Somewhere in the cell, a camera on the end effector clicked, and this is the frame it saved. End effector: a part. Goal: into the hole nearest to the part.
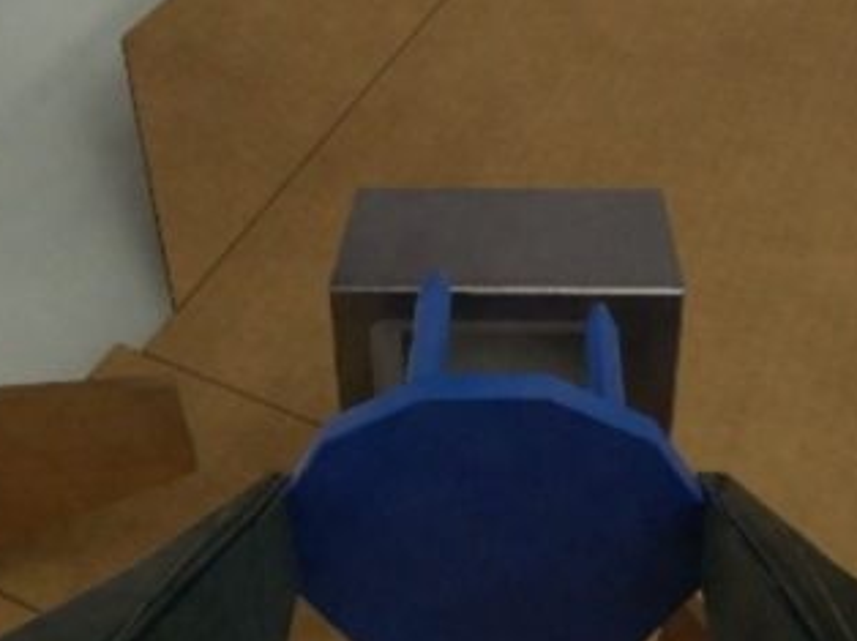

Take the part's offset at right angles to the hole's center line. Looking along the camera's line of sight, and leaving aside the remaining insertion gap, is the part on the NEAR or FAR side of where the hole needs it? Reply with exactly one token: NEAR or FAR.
NEAR
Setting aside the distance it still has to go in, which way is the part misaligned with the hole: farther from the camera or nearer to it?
Nearer
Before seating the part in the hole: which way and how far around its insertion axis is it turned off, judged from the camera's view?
clockwise 14°
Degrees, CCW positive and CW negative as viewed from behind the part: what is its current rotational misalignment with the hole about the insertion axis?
-14°
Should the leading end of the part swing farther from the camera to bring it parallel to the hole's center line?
yes
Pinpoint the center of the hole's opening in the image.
x=492, y=418
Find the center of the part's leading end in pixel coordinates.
x=498, y=353
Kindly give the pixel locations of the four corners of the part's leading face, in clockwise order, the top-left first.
x=429, y=265, x=610, y=302, x=560, y=432, x=394, y=399
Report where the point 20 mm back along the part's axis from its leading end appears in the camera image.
x=495, y=448
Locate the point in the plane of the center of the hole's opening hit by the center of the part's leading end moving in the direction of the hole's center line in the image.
x=498, y=343
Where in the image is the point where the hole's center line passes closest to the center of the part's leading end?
x=491, y=429
